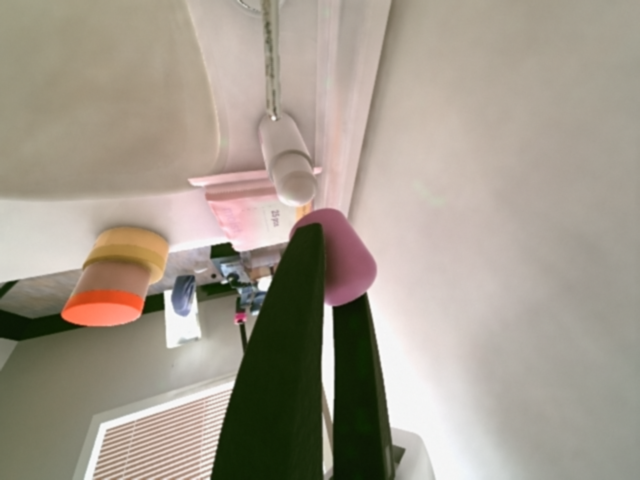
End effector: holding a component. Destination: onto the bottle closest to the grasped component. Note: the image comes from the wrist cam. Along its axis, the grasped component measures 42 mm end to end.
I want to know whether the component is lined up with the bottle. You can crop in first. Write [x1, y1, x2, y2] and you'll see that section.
[250, 160, 390, 300]
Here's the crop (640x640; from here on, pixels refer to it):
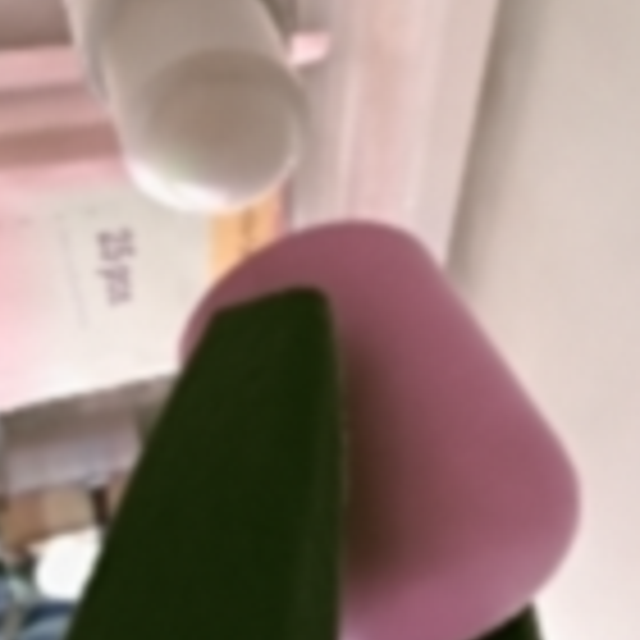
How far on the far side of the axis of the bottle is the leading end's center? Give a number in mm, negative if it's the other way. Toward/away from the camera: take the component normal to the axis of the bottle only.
1.5
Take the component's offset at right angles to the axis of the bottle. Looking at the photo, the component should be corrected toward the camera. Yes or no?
Yes
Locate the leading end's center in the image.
x=313, y=333
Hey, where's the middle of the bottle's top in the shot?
x=234, y=181
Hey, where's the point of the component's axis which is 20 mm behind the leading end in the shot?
x=376, y=449
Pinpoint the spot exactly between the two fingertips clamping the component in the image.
x=372, y=422
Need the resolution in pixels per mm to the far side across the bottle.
5.2
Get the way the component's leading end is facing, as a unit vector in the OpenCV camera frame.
[-0.37, -0.70, 0.61]
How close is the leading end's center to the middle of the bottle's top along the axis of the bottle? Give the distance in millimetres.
31.5 mm
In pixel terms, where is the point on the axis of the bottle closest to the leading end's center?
x=286, y=334
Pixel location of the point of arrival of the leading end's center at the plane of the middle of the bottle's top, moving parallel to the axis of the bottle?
x=258, y=181
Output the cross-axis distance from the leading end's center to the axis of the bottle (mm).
3.7
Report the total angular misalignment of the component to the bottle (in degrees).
6
